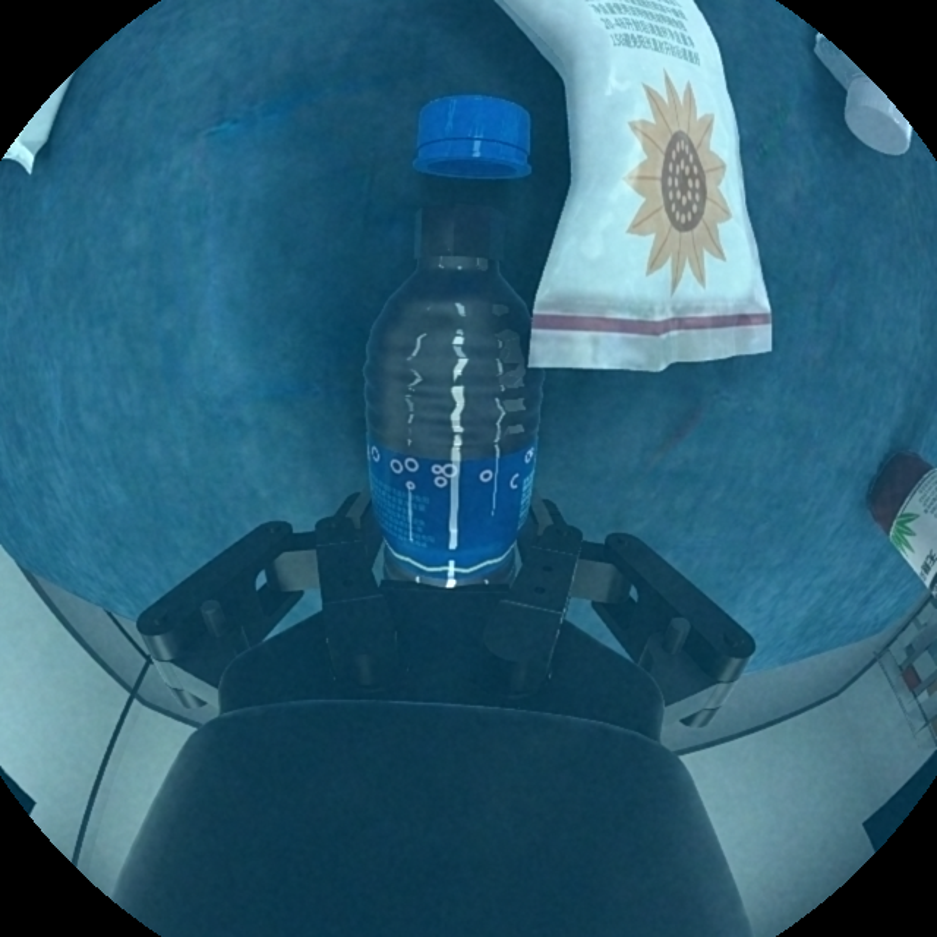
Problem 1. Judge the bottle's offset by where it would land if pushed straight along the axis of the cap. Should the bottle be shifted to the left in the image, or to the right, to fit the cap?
It should be shifted to the right.
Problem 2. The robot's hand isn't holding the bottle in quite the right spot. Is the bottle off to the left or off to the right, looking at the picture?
It's off to the left.
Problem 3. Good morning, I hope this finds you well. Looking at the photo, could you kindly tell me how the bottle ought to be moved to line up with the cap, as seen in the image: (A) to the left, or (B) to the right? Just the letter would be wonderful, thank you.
B
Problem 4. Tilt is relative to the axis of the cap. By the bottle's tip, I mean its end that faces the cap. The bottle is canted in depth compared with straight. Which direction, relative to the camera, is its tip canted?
Away from the camera
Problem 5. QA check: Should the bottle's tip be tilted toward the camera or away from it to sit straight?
The tip should be tilted 6.8° toward the camera.
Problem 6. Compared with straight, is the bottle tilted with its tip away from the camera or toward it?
It's tilted with its tip away from the camera.
